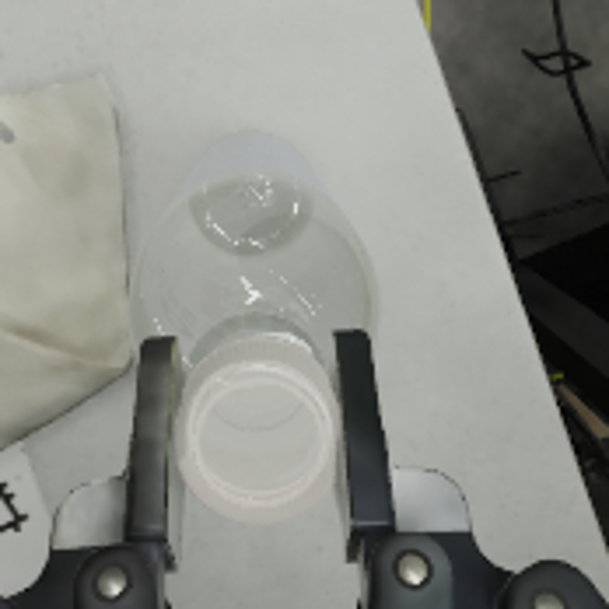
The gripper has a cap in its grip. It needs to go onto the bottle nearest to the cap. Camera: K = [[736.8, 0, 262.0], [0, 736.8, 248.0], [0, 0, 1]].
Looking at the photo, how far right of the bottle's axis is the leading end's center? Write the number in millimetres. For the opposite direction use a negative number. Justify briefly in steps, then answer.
Leading end at (258, 411), bottle at (255, 384)
Gap along the axis ≈ 12.5 mm
Pushed straight on, it lands at (257, 385)
Its miss has a component of 2.0 px right
Scale that way ≈ 4.64 px/mm
Offset = 2.0 / 4.64 = 0.4 mm
So: 0.4
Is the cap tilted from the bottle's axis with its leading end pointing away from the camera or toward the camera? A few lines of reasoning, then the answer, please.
If it were straight, the cap would be seen about 25° from end-on
It's seen about 17° from end-on
Its rear end leans 25 - 17 = 8° toward the camera, so its leading end points away from the camera
So: away
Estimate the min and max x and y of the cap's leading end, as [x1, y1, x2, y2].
[180, 334, 335, 486]
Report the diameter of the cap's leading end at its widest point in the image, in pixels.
156
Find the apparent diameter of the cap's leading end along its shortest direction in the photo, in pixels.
151
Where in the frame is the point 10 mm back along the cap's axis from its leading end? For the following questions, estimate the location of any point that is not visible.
(258, 427)
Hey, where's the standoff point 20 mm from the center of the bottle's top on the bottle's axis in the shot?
(256, 427)
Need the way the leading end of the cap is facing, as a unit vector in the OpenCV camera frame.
[-0.02, -0.08, 1.00]
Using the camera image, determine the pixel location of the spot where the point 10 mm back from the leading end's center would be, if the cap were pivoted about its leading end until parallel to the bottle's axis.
(258, 434)
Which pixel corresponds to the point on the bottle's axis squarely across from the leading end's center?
(256, 410)
